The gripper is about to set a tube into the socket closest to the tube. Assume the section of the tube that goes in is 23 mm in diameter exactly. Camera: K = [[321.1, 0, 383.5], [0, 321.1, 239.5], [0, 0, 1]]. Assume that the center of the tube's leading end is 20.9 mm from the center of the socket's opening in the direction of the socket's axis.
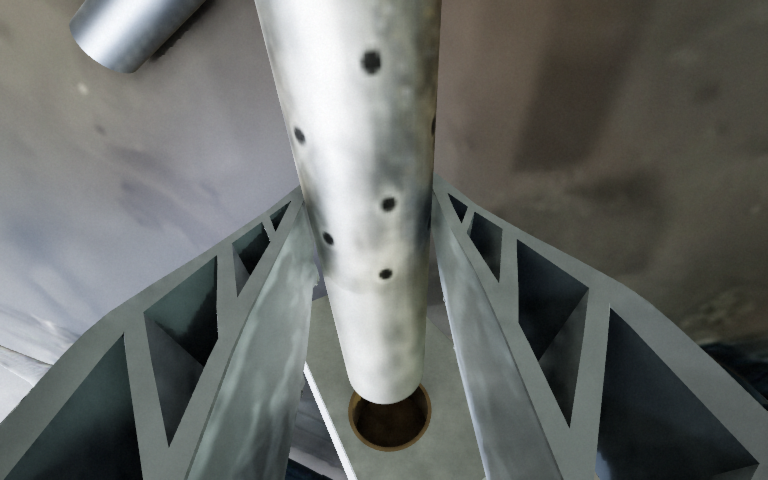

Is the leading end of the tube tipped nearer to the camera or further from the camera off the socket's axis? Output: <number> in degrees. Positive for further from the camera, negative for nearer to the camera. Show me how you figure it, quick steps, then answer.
If it were straight, the tube would be seen about 38° from end-on
It's seen about 29° from end-on
Its tail end leans 38 - 29 = 9° nearer to the camera, so its leading end points further from the camera
=> 9

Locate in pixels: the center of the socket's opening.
(389, 406)

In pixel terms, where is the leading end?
(385, 365)

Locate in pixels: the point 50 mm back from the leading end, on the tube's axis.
(373, 237)

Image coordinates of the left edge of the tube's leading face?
(347, 369)

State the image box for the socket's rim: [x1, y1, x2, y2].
[352, 373, 427, 447]

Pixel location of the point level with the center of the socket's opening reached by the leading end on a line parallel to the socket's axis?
(389, 406)

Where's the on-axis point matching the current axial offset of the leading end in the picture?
(385, 366)

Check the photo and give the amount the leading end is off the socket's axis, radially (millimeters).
0.3 mm
